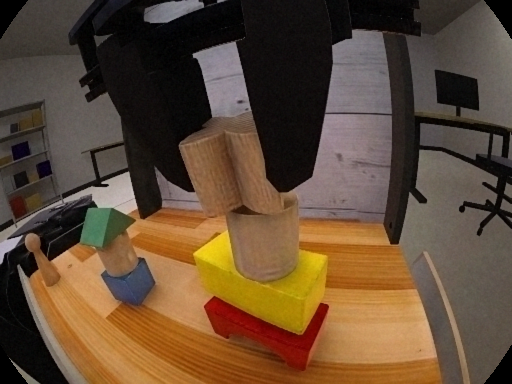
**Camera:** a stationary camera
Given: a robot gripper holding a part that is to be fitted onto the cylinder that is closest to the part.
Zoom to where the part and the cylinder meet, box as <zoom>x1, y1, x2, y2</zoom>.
<zoom>180, 100, 350, 270</zoom>
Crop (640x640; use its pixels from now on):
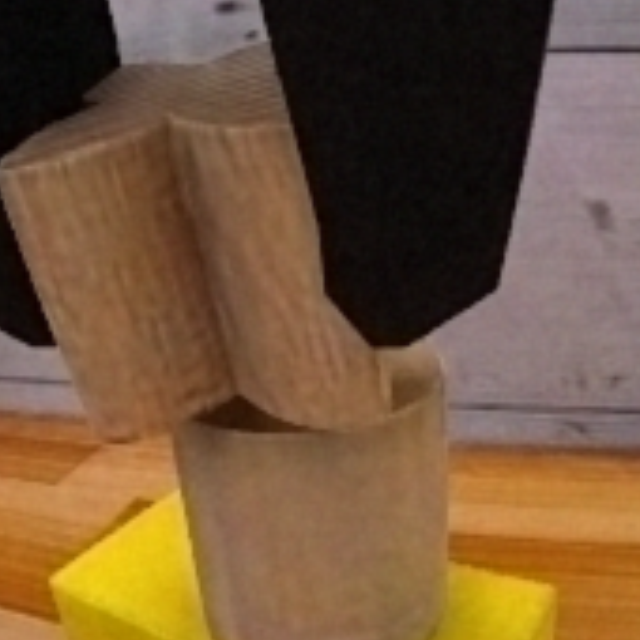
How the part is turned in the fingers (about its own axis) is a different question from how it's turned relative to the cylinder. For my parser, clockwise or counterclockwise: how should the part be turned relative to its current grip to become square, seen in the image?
clockwise
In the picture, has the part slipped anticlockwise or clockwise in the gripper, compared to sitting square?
anticlockwise
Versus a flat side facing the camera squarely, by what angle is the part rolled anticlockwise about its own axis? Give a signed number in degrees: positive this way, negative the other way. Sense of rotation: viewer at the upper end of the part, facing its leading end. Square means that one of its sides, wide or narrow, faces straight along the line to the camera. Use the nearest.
-12
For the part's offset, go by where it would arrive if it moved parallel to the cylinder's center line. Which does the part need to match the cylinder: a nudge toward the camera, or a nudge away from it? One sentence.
It needs a nudge away from the camera.
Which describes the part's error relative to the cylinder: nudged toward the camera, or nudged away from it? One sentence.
It's nudged toward the camera.
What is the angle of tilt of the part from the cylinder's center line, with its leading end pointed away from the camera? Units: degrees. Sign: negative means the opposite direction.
15
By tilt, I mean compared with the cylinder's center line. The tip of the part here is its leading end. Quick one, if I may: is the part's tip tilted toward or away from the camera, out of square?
Away
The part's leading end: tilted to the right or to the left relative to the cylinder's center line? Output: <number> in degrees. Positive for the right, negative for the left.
5
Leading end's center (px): [247, 345]
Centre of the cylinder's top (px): [303, 370]
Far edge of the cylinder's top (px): [295, 326]
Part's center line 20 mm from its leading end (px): [198, 141]
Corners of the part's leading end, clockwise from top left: [143, 290], [376, 260], [394, 425], [85, 453]
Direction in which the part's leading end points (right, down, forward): [0.17, 0.81, 0.57]
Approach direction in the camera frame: [0.10, 0.94, 0.33]
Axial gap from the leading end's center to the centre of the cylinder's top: 5 mm
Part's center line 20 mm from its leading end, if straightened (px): [221, 126]
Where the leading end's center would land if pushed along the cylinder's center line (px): [253, 399]
